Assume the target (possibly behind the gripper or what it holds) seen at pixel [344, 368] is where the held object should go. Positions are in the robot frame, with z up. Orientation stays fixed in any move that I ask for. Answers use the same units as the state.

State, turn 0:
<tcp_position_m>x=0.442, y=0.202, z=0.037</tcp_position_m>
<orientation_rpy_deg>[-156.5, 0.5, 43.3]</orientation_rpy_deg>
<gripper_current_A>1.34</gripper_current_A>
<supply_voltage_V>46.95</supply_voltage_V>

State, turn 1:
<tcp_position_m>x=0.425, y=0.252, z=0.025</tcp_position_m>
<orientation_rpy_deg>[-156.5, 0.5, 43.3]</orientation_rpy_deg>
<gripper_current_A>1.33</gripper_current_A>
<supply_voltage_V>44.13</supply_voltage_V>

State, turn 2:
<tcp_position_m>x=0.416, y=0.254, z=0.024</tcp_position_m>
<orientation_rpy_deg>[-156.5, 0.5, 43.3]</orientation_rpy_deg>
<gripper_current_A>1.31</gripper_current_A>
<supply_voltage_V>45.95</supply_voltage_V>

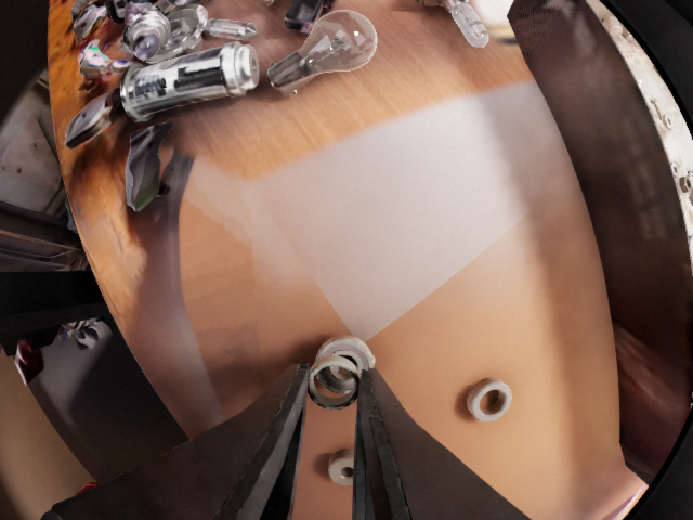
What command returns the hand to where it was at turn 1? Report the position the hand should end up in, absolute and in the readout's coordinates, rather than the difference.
x=0.425, y=0.252, z=0.025
